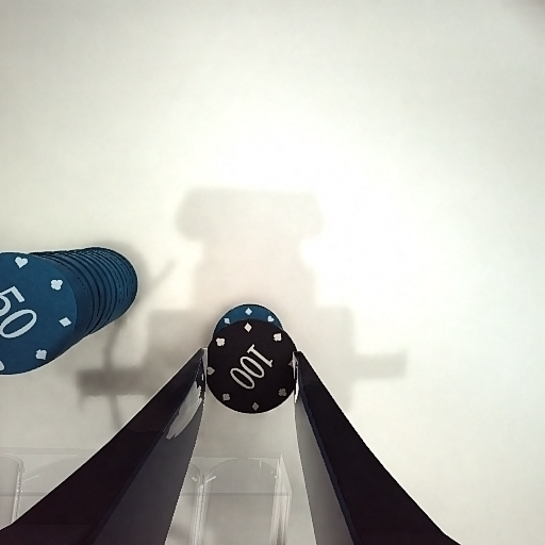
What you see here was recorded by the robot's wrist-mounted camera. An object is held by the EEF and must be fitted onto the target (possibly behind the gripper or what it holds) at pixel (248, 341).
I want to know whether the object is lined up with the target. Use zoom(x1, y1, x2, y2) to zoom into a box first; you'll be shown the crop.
zoom(150, 280, 330, 460)
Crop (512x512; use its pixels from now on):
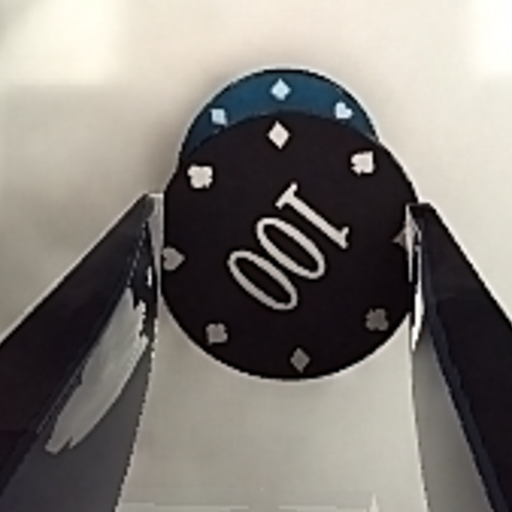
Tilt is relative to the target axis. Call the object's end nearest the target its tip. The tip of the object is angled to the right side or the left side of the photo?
It is angled to the right side.
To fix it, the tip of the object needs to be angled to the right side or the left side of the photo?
It needs to be angled to the left side.
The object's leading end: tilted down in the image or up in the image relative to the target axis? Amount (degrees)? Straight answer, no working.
up, 4°
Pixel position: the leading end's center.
[290, 240]
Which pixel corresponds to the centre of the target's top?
[281, 175]
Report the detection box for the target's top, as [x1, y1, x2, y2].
[176, 72, 382, 279]
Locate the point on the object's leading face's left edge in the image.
[157, 238]
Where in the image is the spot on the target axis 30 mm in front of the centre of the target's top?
[288, 228]
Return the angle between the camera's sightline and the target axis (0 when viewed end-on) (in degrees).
15°
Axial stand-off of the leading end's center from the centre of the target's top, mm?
Can't tell exactly from nearly end-on: about 24 to 39 mm. A side view would help.
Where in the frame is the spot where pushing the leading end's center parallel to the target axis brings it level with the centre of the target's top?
[282, 181]
